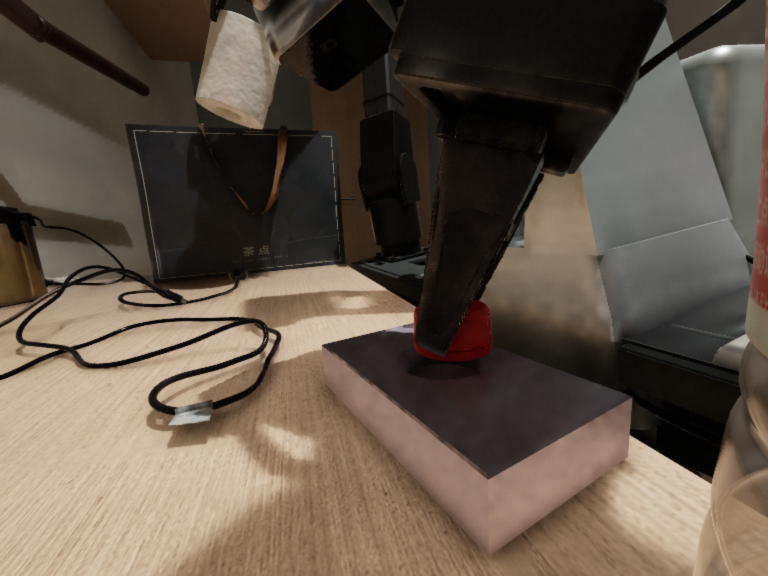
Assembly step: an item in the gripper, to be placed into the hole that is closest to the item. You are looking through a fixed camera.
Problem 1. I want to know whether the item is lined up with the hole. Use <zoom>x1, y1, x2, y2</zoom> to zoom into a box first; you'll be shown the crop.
<zoom>320, 260, 540, 480</zoom>
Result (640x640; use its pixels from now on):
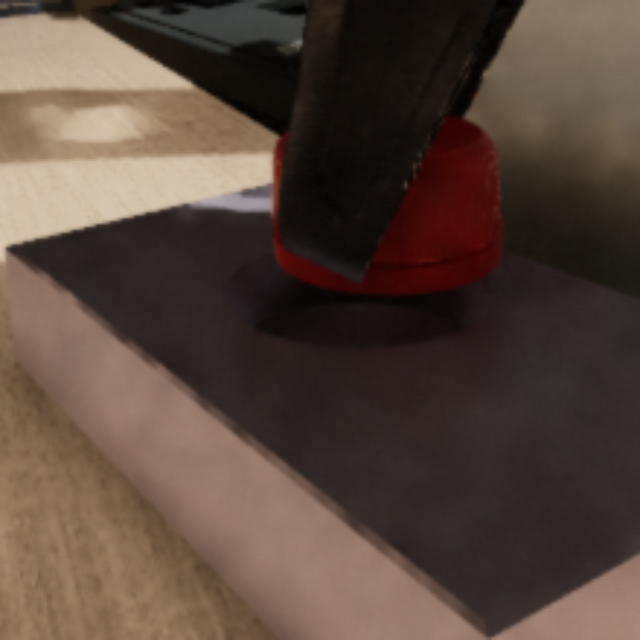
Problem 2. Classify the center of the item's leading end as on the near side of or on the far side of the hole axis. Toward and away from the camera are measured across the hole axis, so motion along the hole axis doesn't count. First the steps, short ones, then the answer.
Lower end at (385, 250), hole at (355, 287)
Gap along the axis ≈ 3.5 mm
Pushed straight in, it lands at (386, 275)
Its miss has a component of 12.3 px to the far side
Scale that way ≈ 2.81 px/mm
Offset = 12.3 / 2.81 = 4.4 mm
Answer: Far side
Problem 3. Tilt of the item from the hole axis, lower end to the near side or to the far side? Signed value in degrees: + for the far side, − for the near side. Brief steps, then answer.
Lower end at (385, 250)
10 mm back along its center line: (383, 181)
If it were straight, that would be at (383, 181)
The difference has a component of 0.0 px to the far side
At about 2.14 px/mm, that's 0.0 / 2.14 = 0.0 mm
Its tail end leans asin(0.0 / 10) = 0° that way
Answer: 0
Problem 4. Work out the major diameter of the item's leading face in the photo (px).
227
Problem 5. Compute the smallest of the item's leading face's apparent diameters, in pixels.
80
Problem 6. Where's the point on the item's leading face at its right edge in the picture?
(500, 250)
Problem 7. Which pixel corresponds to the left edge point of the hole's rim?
(222, 286)
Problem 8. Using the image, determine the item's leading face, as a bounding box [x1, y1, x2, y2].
[274, 215, 501, 295]
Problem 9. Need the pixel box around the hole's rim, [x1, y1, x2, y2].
[222, 240, 495, 347]
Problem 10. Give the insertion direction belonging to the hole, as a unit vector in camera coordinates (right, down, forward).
[0.06, 0.98, 0.19]
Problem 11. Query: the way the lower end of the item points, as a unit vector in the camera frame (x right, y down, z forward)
[0.07, 0.98, 0.19]
